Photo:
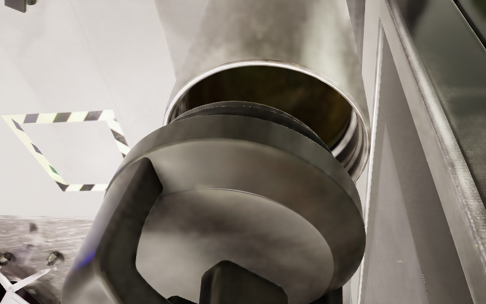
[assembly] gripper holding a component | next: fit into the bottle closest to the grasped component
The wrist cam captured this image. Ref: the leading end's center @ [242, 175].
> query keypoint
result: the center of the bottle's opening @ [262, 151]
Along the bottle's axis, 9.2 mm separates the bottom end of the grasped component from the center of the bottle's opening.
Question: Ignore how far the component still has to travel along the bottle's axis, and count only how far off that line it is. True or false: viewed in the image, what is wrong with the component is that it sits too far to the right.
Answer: False

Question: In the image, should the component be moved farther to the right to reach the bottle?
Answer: Yes

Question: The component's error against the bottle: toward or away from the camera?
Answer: Away

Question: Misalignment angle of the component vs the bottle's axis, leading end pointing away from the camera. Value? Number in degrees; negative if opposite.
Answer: 6

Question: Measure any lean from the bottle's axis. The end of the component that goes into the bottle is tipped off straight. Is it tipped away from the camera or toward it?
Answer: away

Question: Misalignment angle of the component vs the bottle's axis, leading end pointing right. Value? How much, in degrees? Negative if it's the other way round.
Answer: 1
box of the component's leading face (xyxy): [155, 98, 333, 234]
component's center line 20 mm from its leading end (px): [234, 219]
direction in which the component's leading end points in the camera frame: [0.12, -0.62, 0.77]
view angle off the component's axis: 43°
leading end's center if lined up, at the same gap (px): [261, 170]
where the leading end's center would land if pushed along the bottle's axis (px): [245, 157]
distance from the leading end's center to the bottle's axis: 7.1 mm
